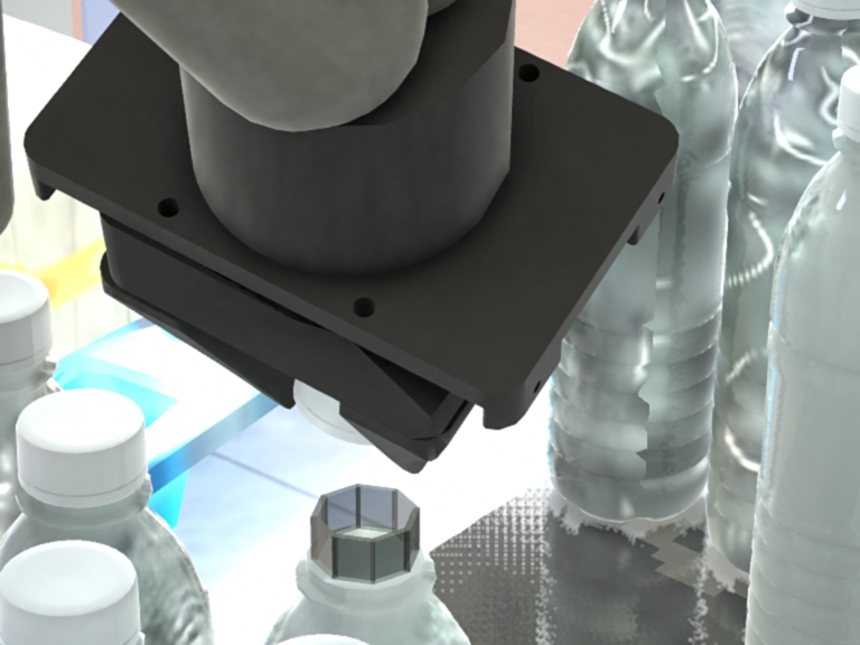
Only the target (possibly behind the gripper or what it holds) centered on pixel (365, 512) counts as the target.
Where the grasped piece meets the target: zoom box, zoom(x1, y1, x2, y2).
zoom(270, 340, 540, 610)
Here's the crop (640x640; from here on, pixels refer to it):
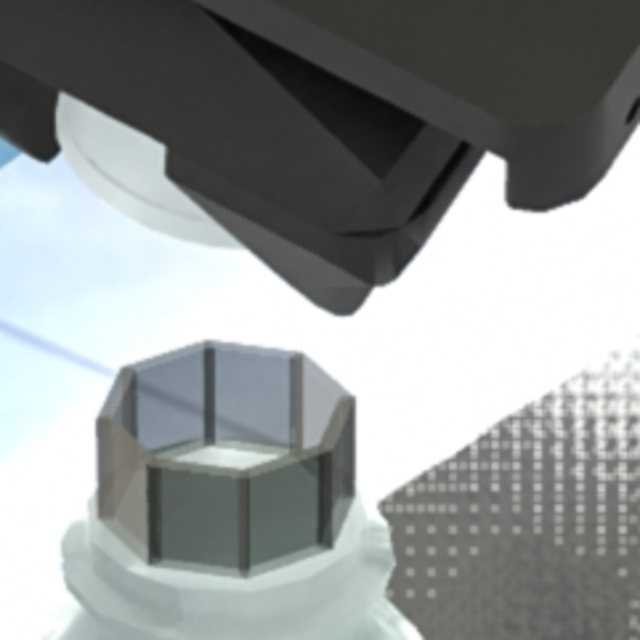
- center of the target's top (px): (226, 407)
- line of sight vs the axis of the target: 57 degrees
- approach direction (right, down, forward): [-0.01, 0.88, 0.48]
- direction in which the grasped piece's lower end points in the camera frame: [-0.18, 0.78, 0.60]
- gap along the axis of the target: 27.7 mm
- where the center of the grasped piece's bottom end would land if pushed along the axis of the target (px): (217, 416)
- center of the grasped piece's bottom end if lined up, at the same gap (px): (227, 136)
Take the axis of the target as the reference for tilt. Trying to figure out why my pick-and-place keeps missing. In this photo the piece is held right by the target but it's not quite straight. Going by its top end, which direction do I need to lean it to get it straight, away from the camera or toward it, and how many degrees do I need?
Away from the camera, 9°
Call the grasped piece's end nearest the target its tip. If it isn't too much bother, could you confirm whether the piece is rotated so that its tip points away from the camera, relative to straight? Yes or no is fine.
Yes
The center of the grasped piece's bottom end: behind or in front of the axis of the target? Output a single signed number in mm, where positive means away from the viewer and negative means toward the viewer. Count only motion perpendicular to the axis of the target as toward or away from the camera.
-1.4
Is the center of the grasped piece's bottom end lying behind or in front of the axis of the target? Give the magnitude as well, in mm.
in front, 1.4 mm
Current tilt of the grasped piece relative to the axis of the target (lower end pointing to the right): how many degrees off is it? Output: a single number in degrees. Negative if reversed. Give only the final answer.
-9
